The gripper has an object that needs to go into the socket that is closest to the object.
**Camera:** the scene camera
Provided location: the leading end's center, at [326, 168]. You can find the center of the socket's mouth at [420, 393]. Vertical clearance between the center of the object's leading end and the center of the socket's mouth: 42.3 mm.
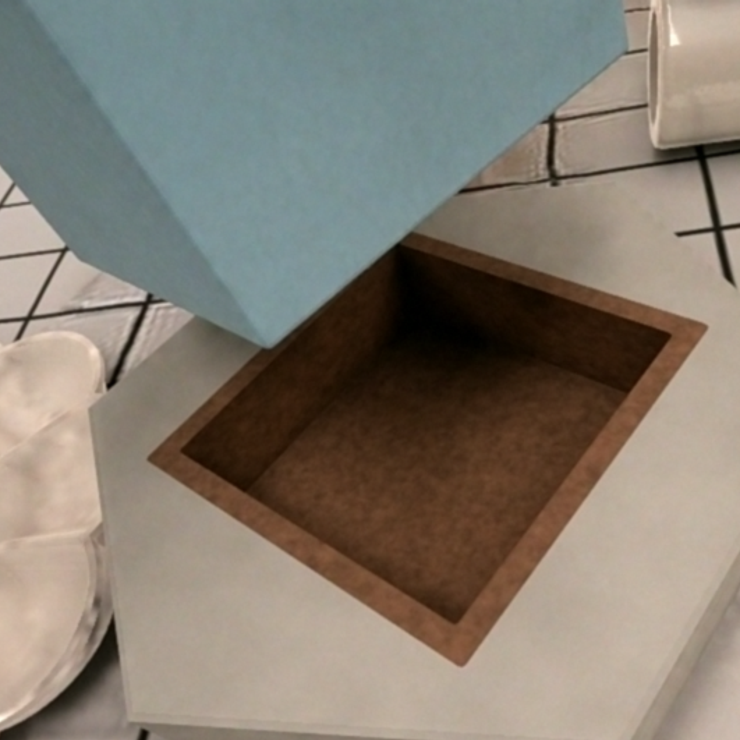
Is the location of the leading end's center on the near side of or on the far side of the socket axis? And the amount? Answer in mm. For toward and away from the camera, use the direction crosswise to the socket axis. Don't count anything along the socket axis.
14 mm to the far side
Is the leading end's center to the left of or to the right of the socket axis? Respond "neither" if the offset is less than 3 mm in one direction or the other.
neither
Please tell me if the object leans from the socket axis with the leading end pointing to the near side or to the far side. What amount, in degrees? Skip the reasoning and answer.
10 degrees to the near side
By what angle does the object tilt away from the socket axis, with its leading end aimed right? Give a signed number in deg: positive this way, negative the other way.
7
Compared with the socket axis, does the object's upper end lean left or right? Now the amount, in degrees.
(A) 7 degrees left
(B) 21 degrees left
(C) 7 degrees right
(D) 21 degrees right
A
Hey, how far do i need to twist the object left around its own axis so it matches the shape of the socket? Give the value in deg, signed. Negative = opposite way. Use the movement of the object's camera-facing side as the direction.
-6
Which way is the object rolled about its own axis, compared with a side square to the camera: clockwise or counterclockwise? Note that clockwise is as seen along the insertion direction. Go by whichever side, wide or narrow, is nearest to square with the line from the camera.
Counterclockwise
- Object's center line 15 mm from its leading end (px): [277, 71]
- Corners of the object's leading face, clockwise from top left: [80, 263], [356, 67], [632, 50], [270, 354]
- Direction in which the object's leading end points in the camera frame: [0.33, 0.62, 0.71]
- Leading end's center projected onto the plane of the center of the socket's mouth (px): [394, 354]
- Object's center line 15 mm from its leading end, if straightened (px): [290, 72]
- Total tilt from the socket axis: 12 degrees
